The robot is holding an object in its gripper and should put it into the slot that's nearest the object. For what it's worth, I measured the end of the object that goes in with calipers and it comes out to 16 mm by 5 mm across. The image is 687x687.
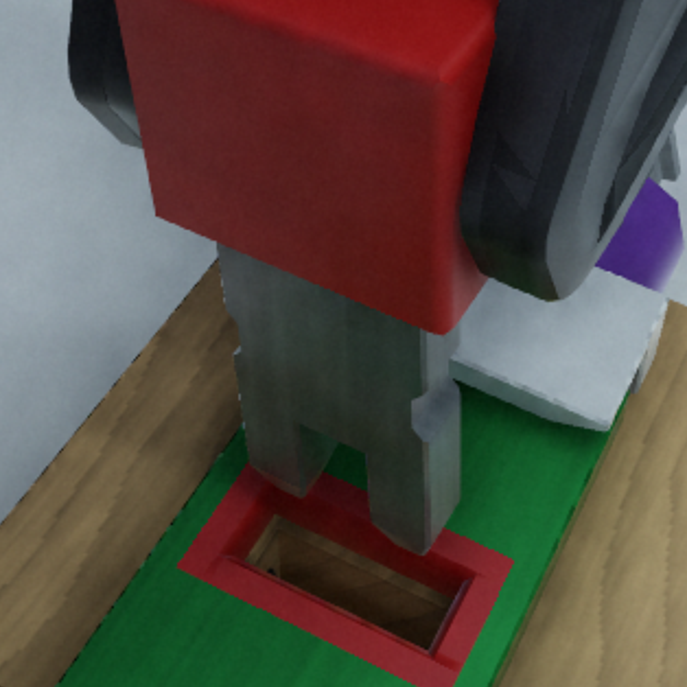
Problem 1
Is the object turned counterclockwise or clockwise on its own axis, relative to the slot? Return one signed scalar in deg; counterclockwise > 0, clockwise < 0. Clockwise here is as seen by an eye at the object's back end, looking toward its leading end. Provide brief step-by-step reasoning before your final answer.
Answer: Across its leading end, its midline runs from (278, 472) to (436, 548)
Matched to the slot, that would run from (276, 476) to (439, 544)
So it's rolled about 3° clockwise
So: -3
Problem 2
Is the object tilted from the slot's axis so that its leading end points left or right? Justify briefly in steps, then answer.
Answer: Leading end at (356, 509)
30 mm back along its center line: (335, 244)
If it were straight, that would be at (361, 265)
The difference has a component of 26.2 px left
At about 15.76 px/mm, that's 26.2 / 15.76 = 1.7 mm
Its back end leans asin(1.7 / 30) = 3° that way, so its leading end points right
So: Right
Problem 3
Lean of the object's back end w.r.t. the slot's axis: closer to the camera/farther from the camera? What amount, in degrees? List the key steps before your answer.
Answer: If it were straight, the object would be seen about 29° from end-on
It's seen about 33° from end-on
Its back end leans 33 - 29 = 4° farther from the camera, so its leading end points closer to the camera
So: Farther, 4°
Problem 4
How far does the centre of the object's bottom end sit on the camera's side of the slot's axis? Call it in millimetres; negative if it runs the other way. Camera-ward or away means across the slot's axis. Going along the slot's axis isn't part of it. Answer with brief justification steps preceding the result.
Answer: Leading end at (356, 509), slot at (348, 563)
Gap along the axis ≈ 2.6 mm
Pushed straight in, it lands at (355, 526)
Its miss has a component of 37.0 px farther from the camera
Scale that way ≈ 12.02 px/mm
Offset = 37.0 / 12.02 = 3.1 mm
So: -3.1
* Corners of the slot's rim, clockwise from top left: (272, 483), (468, 575), (430, 650), (227, 552)
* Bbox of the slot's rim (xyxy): [227, 483, 468, 650]
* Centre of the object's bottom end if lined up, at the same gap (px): (348, 547)
